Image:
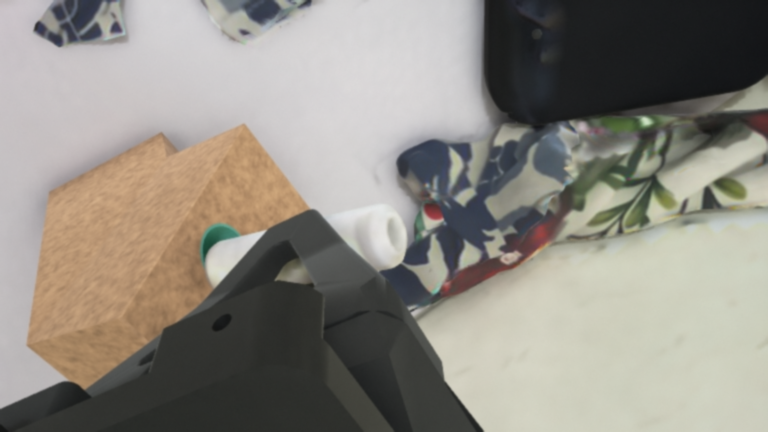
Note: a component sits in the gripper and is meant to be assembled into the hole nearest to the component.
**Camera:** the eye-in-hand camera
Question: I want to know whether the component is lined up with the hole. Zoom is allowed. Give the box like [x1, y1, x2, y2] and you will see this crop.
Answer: [150, 110, 450, 410]
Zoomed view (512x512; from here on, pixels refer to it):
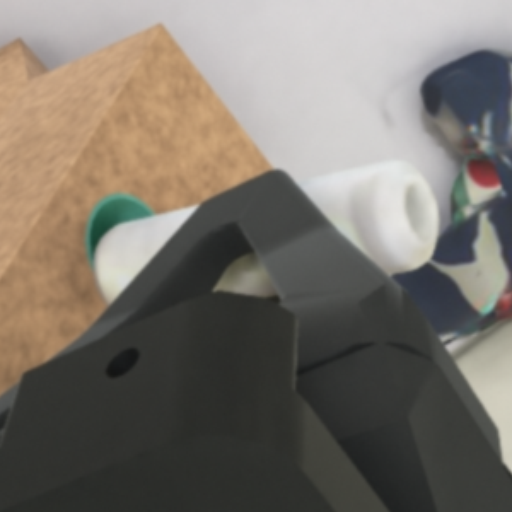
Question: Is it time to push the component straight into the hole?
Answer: No. Swing the component's back end 4° up in the image, pivoting on its leading end. Shift the component 3.1 mm up in the image and 7.7 mm away from the camera. Then slide it straight in.
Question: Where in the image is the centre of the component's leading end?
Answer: [119, 274]
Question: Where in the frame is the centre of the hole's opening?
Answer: [130, 251]
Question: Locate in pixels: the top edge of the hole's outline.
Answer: [114, 199]
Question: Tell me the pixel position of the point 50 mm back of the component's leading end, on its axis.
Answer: [373, 220]
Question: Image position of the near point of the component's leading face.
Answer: [89, 283]
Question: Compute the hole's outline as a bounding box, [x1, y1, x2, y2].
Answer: [90, 198, 168, 305]
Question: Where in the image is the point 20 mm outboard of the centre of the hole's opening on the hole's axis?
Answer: [219, 223]
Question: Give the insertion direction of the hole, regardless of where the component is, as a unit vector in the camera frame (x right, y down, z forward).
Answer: [-0.84, 0.26, 0.48]
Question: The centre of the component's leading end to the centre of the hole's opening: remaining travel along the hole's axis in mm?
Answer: 3.1 mm
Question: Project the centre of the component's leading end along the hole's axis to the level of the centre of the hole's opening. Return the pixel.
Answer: [106, 278]
